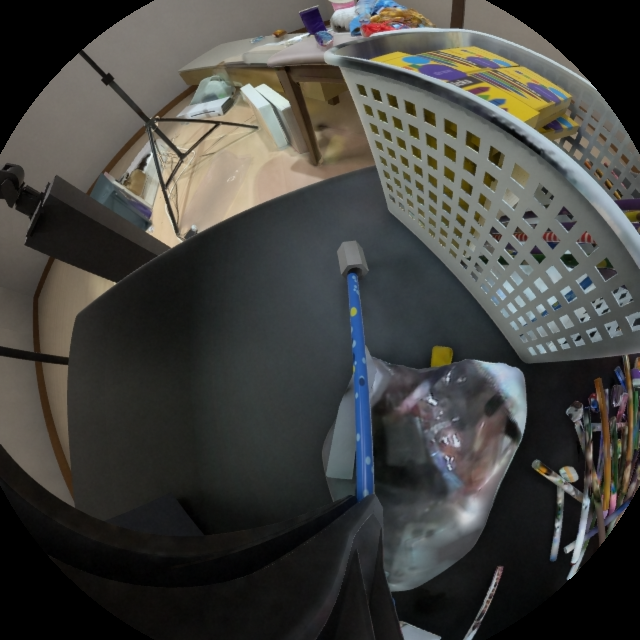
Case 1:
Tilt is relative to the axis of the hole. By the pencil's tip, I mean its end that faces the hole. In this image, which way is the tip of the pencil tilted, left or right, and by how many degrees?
Right, 4 degrees
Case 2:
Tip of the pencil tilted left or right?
Right
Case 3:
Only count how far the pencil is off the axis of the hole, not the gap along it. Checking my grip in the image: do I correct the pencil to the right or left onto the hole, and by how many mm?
Right, 2.4 mm
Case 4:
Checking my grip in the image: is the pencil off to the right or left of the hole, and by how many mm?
Left, 2.4 mm
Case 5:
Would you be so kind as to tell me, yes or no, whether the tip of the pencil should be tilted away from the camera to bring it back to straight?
No
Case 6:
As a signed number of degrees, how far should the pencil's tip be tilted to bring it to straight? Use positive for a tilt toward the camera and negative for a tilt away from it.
+9°
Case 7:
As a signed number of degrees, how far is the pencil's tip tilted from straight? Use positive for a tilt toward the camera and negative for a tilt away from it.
-9°
